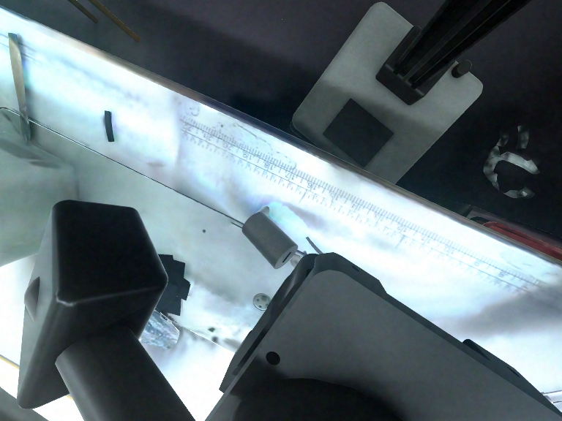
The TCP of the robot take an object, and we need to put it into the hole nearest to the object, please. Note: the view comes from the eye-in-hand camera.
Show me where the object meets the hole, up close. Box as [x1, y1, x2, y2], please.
[250, 210, 350, 310]
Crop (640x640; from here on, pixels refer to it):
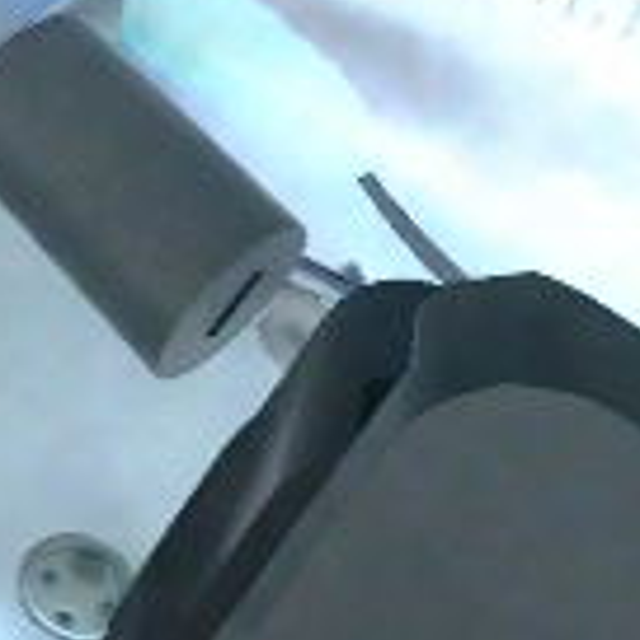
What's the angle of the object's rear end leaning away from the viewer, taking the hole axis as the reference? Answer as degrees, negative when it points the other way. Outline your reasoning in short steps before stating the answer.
If it were straight, the object would be seen about 77° from end-on
It's seen about 70° from end-on
Its rear end leans 77 - 70 = 7° toward the viewer, so its leading end points away from the viewer
Final answer: -7
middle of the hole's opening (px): (234, 304)
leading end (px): (271, 304)
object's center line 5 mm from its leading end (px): (297, 329)
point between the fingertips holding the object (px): (463, 484)
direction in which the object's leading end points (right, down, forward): [-0.66, -0.54, 0.52]
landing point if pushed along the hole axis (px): (252, 285)
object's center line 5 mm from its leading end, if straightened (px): (297, 331)
